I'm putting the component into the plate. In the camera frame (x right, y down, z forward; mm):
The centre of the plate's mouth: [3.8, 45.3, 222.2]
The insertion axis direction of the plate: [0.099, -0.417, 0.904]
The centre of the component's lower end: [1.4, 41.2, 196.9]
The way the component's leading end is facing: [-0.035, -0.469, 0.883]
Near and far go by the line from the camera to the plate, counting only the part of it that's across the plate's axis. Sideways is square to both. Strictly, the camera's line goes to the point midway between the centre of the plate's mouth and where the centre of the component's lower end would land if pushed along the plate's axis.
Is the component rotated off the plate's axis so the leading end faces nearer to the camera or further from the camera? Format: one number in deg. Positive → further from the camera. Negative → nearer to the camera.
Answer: -2
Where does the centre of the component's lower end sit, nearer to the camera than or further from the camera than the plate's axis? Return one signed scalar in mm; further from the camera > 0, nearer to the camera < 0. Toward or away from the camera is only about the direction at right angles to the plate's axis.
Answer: -14.3
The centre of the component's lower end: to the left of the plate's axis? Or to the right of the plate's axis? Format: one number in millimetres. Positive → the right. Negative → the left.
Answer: -1.9
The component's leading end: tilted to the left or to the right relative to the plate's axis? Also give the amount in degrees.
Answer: 8° left
